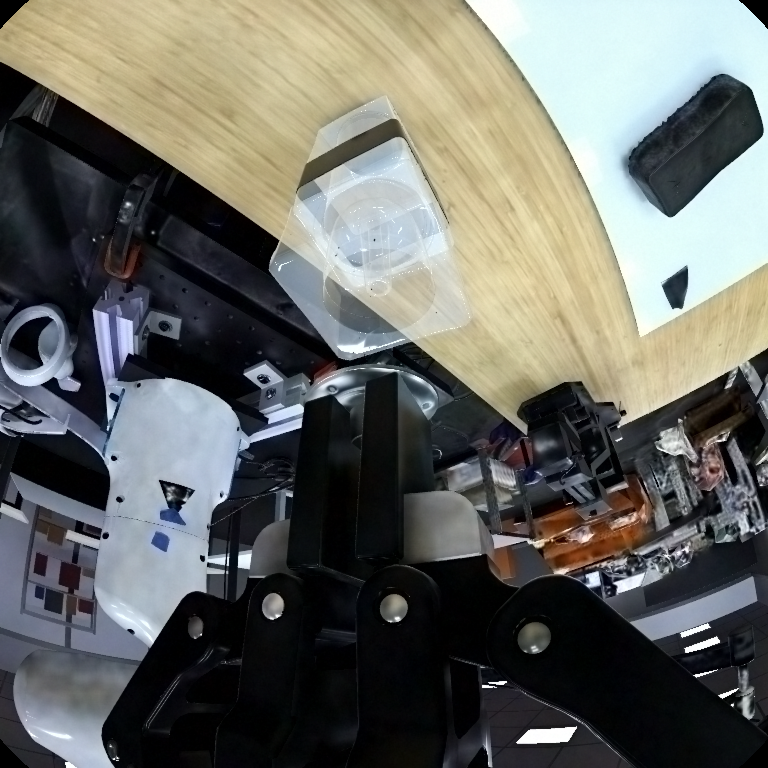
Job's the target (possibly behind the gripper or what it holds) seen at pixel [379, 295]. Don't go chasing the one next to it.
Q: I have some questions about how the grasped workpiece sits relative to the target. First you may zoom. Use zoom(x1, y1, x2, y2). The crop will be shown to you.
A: zoom(160, 90, 510, 440)
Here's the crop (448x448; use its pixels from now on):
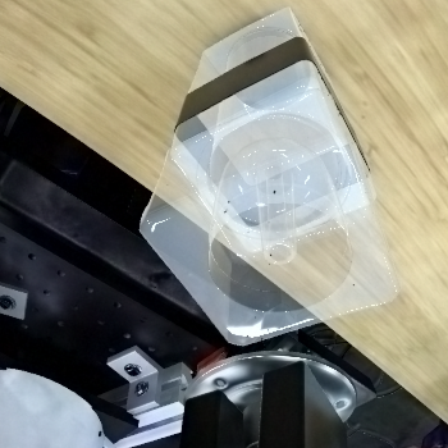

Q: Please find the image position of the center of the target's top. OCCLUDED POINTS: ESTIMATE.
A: [280, 263]

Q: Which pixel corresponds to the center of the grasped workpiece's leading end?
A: [270, 404]

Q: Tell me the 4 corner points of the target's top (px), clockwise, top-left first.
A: [130, 225], [352, 136], [404, 301], [233, 352]

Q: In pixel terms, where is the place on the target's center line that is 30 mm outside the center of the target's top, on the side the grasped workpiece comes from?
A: [288, 377]

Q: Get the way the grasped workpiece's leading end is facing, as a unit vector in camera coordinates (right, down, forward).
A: [-0.06, -0.82, 0.58]

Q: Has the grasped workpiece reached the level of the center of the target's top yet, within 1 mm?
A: no

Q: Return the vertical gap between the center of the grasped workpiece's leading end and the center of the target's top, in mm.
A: 31.4 mm

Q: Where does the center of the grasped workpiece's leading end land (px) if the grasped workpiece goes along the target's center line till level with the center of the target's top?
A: [265, 284]

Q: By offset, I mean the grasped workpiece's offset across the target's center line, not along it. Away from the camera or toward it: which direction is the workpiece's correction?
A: Toward the camera.

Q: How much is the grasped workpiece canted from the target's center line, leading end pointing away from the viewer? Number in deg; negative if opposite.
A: 0
